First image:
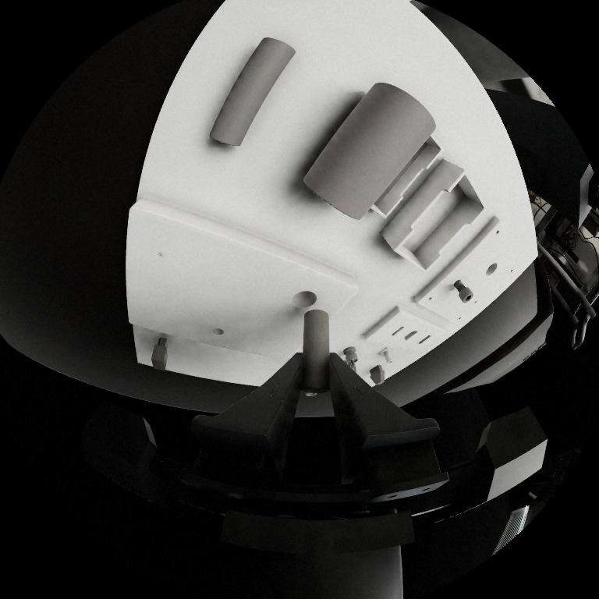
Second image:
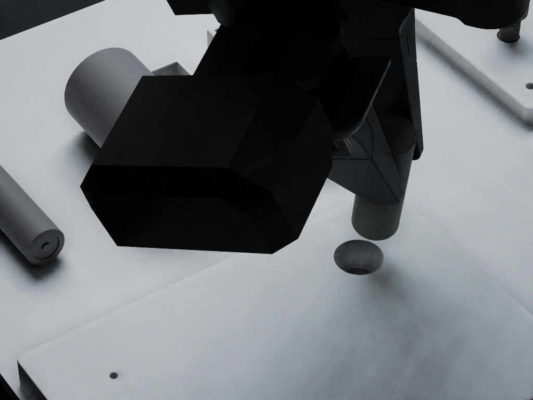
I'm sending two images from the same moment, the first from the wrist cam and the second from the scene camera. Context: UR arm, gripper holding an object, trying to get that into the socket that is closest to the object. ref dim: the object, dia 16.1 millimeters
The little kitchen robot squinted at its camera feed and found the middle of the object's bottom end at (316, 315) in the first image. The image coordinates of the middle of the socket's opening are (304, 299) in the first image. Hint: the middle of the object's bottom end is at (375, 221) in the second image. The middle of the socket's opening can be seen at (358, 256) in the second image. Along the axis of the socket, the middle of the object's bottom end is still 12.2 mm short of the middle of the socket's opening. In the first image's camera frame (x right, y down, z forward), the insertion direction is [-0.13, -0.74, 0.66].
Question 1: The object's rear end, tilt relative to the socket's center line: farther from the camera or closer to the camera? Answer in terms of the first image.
farther

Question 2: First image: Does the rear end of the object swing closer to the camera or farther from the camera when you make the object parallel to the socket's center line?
closer

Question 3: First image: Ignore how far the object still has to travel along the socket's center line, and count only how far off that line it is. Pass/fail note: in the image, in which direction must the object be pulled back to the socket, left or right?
Left

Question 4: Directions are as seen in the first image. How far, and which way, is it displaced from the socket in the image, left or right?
6 mm right

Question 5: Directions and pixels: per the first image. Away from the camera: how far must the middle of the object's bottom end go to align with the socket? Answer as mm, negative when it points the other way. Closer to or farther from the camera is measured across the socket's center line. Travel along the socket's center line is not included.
-4

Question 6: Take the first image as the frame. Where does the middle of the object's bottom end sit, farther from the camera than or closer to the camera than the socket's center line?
farther

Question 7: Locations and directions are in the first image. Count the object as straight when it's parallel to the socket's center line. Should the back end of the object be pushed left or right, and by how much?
Right, 11.3°

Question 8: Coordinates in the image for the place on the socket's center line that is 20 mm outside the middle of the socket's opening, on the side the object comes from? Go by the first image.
(309, 323)

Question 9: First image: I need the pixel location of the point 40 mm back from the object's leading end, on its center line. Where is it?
(315, 375)

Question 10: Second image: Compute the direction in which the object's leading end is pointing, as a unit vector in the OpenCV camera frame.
[-0.05, 0.57, 0.82]

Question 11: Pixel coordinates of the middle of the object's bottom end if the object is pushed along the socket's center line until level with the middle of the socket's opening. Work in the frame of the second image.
(373, 247)

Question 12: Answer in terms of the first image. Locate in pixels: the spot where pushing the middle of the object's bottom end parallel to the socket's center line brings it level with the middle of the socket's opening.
(313, 301)
